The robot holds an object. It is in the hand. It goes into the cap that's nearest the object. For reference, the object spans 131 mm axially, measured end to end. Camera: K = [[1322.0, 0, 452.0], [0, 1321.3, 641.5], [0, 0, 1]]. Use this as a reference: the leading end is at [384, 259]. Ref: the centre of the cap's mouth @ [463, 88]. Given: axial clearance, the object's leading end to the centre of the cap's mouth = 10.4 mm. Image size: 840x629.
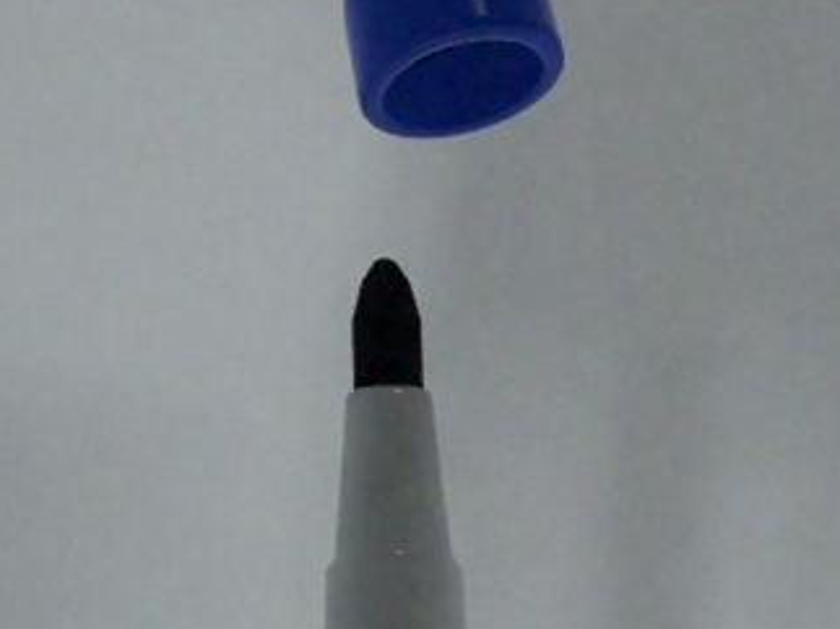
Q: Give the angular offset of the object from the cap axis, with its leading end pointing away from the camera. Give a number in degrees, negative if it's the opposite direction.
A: -6

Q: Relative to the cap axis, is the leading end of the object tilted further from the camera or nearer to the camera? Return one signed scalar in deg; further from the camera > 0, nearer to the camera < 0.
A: -6

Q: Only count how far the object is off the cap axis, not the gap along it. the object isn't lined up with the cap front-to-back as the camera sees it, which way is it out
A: forward, toward the camera

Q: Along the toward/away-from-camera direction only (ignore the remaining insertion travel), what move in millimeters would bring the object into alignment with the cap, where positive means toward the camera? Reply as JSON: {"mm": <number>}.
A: {"mm": -1}

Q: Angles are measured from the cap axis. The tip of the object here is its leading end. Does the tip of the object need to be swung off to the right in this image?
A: No.

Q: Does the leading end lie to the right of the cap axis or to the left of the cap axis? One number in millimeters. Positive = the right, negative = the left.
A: -7

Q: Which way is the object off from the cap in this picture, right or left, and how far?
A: Left, 7 mm

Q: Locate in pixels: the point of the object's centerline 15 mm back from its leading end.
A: [391, 492]

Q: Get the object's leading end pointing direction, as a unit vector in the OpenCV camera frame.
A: [-0.03, -1.00, -0.04]

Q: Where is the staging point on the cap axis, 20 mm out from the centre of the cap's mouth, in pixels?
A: [529, 379]

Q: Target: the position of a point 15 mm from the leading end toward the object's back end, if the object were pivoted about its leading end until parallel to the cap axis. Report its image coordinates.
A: [434, 483]

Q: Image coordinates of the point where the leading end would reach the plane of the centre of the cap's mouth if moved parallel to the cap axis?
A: [351, 107]
